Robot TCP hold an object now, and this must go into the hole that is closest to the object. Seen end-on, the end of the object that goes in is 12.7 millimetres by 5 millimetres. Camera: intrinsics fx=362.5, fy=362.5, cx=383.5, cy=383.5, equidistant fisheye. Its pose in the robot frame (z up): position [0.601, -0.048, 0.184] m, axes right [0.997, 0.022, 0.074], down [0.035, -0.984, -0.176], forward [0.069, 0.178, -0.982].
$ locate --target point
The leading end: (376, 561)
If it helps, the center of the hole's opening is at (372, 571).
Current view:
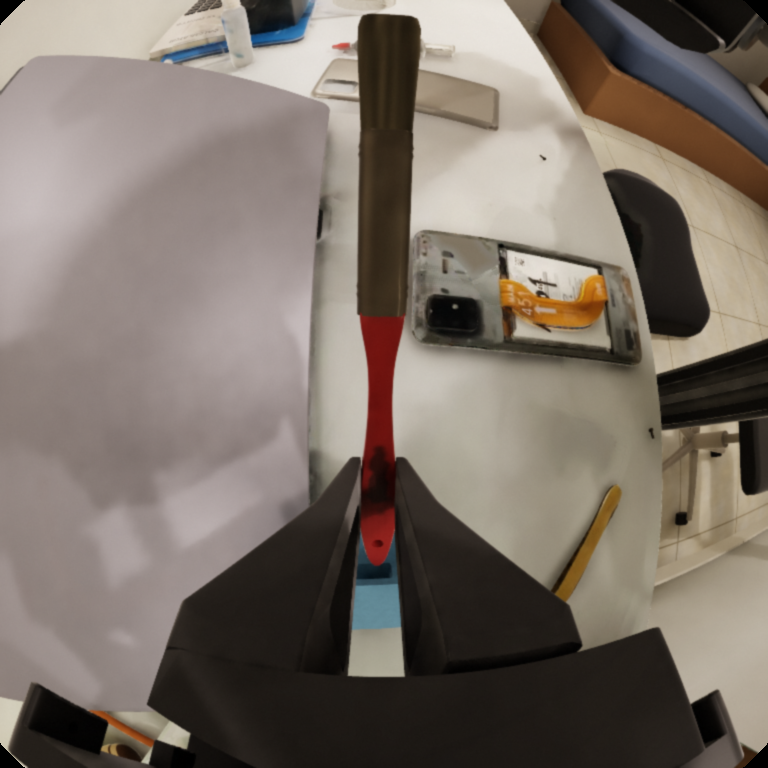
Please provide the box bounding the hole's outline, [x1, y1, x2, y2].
[351, 562, 393, 579]
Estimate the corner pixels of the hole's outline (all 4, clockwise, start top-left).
(351, 563), (390, 562), (393, 577), (352, 579)
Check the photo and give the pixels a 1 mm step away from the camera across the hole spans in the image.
2.0
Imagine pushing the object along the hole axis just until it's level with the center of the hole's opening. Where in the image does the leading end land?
(376, 565)
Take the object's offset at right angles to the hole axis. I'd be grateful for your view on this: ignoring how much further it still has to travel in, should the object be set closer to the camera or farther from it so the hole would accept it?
closer
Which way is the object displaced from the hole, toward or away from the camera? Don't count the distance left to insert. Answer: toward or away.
away
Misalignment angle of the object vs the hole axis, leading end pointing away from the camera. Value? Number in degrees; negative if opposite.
1.3
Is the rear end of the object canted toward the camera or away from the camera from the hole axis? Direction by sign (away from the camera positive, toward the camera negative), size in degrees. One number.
-1.3
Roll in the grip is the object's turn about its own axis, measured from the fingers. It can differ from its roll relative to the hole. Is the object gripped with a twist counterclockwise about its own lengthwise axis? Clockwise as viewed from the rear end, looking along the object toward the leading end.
yes
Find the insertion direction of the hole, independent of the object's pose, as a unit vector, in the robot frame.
[0.01, -0.83, -0.56]
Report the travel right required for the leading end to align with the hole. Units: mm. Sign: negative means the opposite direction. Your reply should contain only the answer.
-1.6
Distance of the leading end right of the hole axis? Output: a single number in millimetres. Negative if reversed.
1.6
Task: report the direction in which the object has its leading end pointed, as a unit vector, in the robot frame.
[0.04, -0.81, -0.58]
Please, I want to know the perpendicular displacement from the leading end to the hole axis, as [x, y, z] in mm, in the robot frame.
[-1.8, -1.7, 2.5]
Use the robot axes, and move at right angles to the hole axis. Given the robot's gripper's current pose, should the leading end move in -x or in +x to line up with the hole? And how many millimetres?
-x, 1.8 mm
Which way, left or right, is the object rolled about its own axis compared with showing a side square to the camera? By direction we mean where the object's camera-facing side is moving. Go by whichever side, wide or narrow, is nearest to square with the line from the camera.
right
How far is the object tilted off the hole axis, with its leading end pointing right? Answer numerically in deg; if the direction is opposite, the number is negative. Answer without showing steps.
1.4
